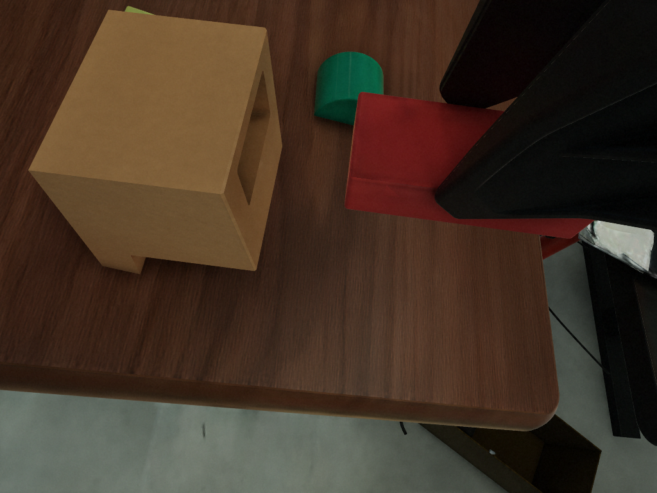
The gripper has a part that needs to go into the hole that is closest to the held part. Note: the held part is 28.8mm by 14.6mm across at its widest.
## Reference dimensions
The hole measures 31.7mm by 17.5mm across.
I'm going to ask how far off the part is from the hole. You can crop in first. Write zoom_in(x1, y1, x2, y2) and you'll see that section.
zoom_in(140, 0, 520, 380)
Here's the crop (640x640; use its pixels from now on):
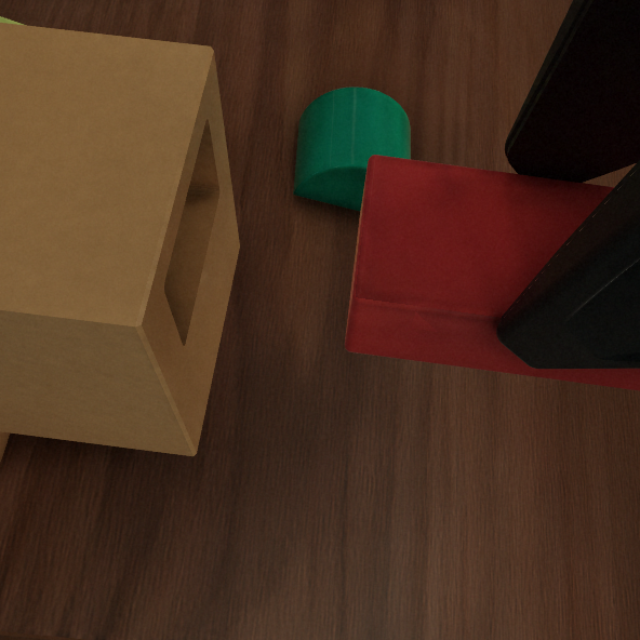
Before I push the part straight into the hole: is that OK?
Not yet. Roll the part 4 degrees counterclockwise, as seen from its tail end. Then push it straight in.
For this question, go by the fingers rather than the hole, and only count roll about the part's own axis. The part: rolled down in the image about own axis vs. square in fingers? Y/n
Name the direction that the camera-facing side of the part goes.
No
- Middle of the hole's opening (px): (195, 234)
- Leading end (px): (355, 251)
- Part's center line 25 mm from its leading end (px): (514, 273)
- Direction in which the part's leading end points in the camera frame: [-0.99, -0.13, -0.01]
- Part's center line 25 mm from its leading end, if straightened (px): (515, 271)
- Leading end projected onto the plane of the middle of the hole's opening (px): (196, 232)
